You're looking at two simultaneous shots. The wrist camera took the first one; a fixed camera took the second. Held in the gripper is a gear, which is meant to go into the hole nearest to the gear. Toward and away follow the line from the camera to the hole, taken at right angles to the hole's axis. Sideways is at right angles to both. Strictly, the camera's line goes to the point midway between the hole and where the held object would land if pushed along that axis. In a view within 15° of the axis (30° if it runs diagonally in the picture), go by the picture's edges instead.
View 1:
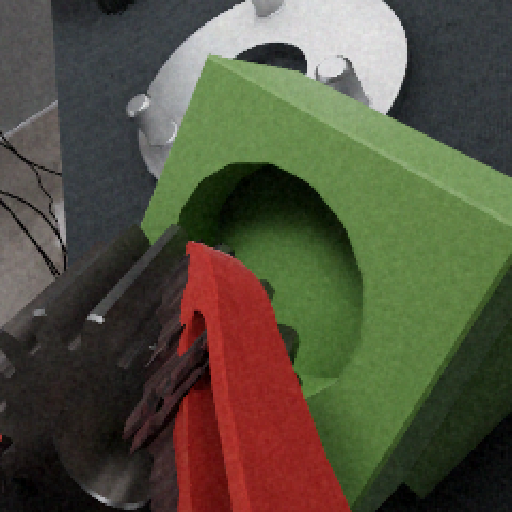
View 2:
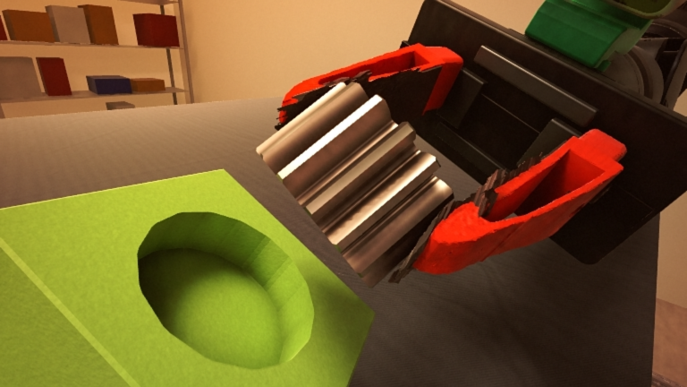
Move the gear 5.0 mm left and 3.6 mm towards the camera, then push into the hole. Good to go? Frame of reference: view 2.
Not yet. Swing the gear's back end 11.1° left and 24.7° towards the camera, pivoting on its leading end. Then make that move, and push it straight in.
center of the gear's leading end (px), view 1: [178, 335]
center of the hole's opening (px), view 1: [253, 276]
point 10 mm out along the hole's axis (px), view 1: [222, 284]
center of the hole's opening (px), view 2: [238, 277]
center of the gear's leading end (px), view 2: [312, 219]
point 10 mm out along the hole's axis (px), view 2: [259, 251]
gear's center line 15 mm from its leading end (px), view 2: [360, 180]
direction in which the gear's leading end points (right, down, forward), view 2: [-0.77, 0.63, -0.11]
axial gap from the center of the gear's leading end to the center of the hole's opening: 23.9 mm
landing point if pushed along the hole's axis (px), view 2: [259, 282]
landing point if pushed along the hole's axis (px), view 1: [260, 307]
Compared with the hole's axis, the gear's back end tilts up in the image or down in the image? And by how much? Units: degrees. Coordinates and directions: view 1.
24.9° down
